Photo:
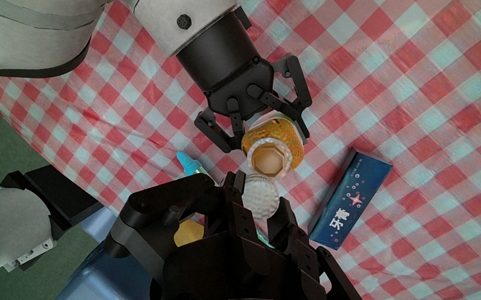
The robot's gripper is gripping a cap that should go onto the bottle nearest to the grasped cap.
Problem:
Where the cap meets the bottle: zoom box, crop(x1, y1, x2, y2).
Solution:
crop(200, 130, 300, 230)
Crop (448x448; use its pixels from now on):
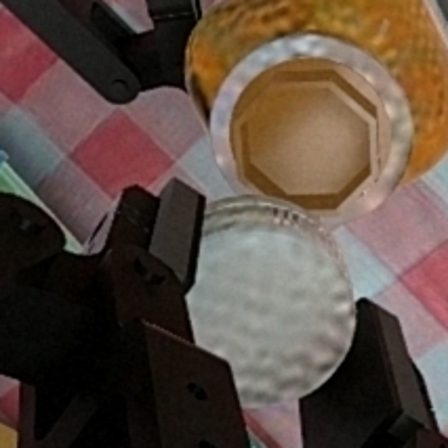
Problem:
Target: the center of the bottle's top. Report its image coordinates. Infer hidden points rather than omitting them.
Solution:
[305, 150]
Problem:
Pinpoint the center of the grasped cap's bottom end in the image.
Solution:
[251, 285]
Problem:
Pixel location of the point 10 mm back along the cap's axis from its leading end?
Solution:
[252, 311]
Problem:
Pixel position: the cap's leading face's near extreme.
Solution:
[275, 196]
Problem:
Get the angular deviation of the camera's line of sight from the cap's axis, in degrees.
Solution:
26°
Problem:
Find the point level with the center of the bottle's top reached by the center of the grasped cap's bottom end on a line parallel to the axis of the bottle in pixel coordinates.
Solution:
[266, 234]
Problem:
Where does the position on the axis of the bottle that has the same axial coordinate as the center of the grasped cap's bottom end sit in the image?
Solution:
[294, 193]
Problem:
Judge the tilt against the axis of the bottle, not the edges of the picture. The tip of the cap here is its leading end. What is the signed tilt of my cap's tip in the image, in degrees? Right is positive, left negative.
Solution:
-8°
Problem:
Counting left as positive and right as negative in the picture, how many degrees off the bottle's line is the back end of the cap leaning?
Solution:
-8°
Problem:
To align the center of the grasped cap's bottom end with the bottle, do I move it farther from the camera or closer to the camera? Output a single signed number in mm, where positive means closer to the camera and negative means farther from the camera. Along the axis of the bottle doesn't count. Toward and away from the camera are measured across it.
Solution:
19.7
